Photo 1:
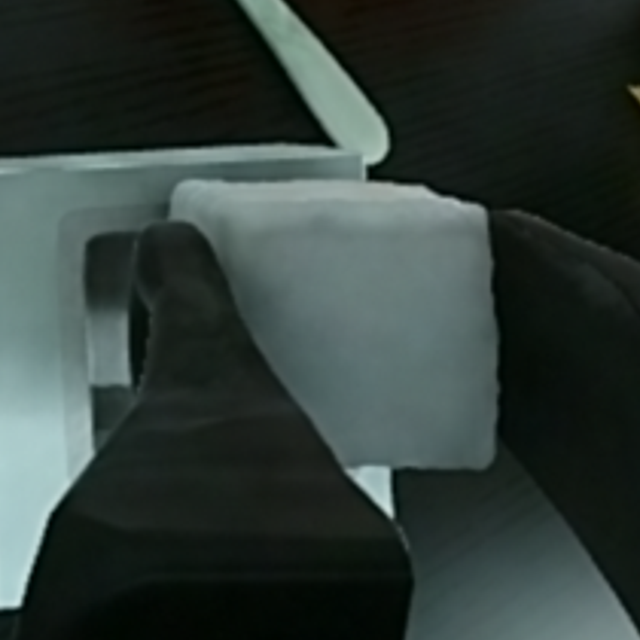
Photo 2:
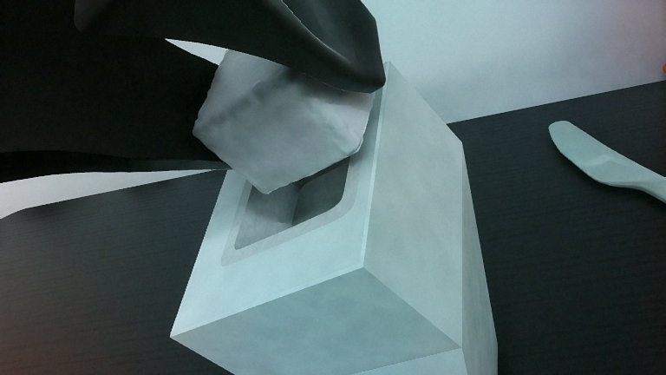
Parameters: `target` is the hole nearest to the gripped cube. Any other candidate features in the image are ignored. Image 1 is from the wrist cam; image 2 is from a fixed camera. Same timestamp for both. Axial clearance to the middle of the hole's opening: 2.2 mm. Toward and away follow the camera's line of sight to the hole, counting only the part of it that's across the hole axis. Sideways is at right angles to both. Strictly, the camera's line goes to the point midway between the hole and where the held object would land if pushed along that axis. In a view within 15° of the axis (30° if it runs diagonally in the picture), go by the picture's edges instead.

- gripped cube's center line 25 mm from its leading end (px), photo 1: [347, 328]
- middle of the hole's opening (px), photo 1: [207, 345]
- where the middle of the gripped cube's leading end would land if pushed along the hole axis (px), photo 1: [272, 286]
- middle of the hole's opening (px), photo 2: [296, 175]
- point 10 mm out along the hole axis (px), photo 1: [227, 364]

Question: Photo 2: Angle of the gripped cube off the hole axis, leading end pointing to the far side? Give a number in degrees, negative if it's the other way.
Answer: -1
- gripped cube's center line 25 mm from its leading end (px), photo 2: [255, 64]

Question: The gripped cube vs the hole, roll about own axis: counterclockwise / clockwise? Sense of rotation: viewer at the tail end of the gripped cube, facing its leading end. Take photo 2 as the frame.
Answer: clockwise
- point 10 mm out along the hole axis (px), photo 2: [269, 151]
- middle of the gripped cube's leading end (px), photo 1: [277, 289]
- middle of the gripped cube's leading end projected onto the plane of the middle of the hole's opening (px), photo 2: [332, 136]
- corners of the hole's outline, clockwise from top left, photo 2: [262, 152], [360, 97], [342, 204], [231, 254]
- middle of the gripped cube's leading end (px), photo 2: [326, 130]
